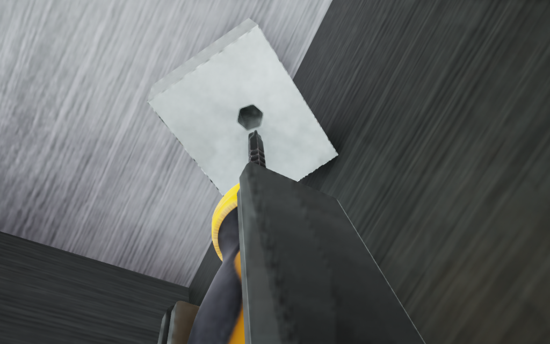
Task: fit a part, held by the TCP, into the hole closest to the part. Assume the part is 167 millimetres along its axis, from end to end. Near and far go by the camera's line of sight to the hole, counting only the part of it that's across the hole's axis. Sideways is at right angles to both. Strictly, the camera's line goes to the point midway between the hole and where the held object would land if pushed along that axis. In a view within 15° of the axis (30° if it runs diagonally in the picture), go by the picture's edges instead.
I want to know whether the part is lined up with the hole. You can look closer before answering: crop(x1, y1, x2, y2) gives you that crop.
crop(210, 70, 310, 170)
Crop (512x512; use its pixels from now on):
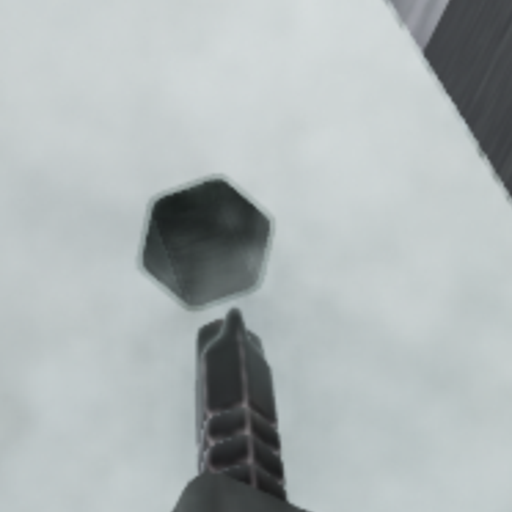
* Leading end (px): (228, 320)
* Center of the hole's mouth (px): (206, 243)
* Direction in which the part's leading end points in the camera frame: [-0.07, -0.41, 0.91]
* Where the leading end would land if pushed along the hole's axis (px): (208, 271)
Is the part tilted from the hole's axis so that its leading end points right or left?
Right
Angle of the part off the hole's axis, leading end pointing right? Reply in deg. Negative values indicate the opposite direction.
6
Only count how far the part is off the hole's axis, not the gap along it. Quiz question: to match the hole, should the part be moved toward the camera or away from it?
Toward it
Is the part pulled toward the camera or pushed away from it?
pushed
